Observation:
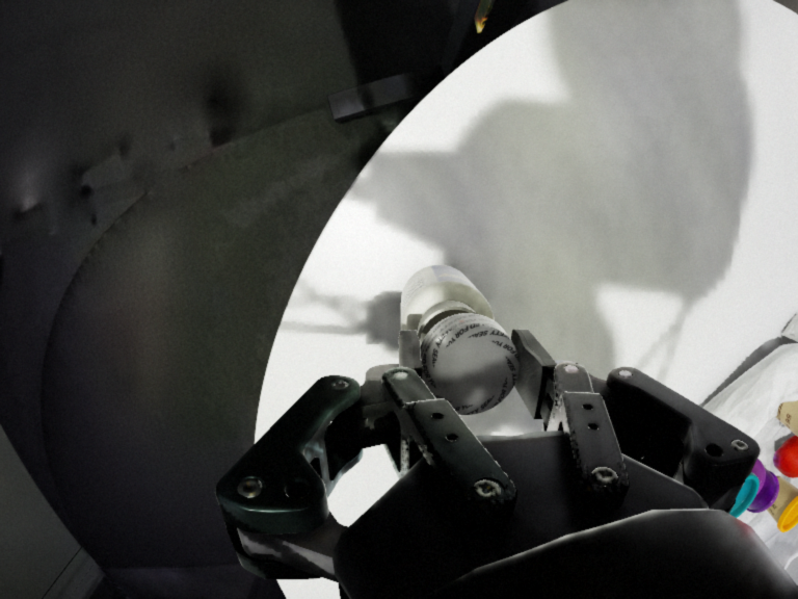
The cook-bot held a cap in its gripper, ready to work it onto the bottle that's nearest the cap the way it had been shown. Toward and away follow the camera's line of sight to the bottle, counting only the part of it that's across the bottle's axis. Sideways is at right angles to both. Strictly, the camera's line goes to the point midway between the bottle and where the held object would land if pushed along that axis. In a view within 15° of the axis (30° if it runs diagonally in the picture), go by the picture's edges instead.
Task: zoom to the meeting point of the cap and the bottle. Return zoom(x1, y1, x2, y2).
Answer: zoom(380, 260, 540, 420)
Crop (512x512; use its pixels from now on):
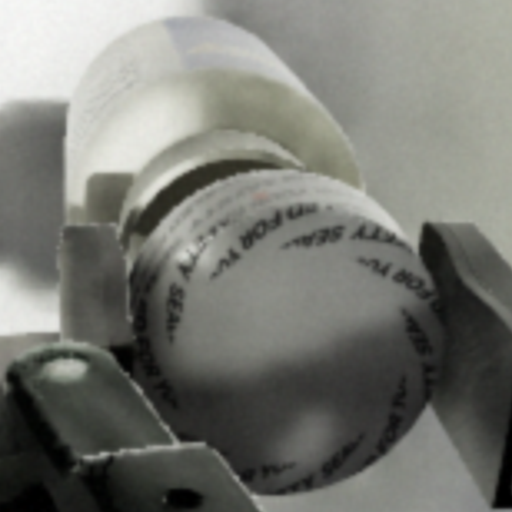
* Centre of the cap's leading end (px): (266, 301)
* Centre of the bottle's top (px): (235, 266)
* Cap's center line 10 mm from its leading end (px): (279, 333)
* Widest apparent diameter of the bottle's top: 240 px
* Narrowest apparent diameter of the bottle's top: 223 px
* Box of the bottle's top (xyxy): [114, 149, 352, 376]
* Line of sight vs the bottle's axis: 20°
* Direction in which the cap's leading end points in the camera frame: [-0.02, -0.29, 0.96]
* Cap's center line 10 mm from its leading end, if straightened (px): (278, 328)
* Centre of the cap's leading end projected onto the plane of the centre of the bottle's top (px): (259, 284)

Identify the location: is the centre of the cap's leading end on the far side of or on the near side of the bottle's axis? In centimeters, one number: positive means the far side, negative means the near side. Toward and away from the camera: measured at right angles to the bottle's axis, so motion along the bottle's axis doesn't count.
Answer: 0.39

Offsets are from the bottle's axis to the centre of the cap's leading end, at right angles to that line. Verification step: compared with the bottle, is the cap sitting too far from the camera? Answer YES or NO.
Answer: YES
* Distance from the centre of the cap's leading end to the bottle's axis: 0.44 cm
